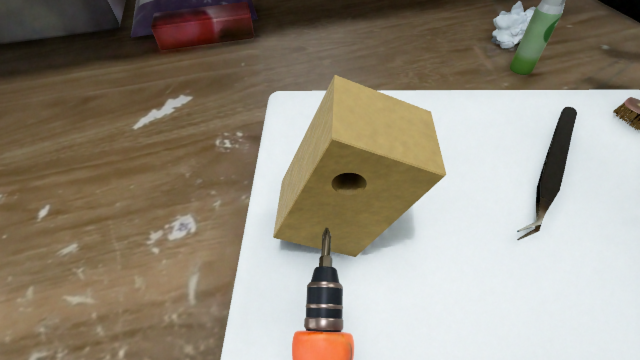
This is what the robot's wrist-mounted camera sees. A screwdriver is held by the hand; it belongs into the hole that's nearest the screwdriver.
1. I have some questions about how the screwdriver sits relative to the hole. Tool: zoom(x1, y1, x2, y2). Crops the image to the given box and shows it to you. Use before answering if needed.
zoom(200, 60, 470, 330)
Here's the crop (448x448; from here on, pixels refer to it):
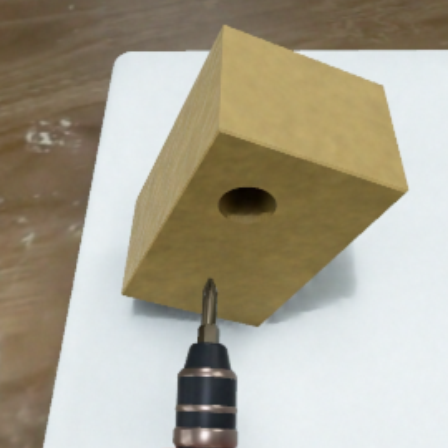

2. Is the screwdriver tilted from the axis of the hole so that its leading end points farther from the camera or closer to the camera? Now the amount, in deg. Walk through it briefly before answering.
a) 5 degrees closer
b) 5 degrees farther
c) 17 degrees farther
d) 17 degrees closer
If it were straight, the screwdriver would be seen about 59° from end-on
It's seen about 76° from end-on
Its rear end leans 76 - 59 = 17° farther from the camera, so its leading end points closer to the camera
Answer: d

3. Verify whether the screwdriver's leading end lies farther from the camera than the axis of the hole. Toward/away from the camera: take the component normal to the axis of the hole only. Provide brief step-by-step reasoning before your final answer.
Leading end at [210, 278], hole at [247, 205]
Gap along the axis ≈ 13.2 mm
Pushed straight in, it lands at [212, 224]
Its miss has a component of 19.6 px farther from the camera
Scale that way ≈ 2.94 px/mm
Offset = 19.6 / 2.94 = 6.7 mm
Answer: yes
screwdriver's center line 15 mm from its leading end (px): [208, 356]
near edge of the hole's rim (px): [248, 186]
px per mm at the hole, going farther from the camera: 3.1
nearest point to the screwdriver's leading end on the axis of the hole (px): [247, 260]
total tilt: 17 degrees
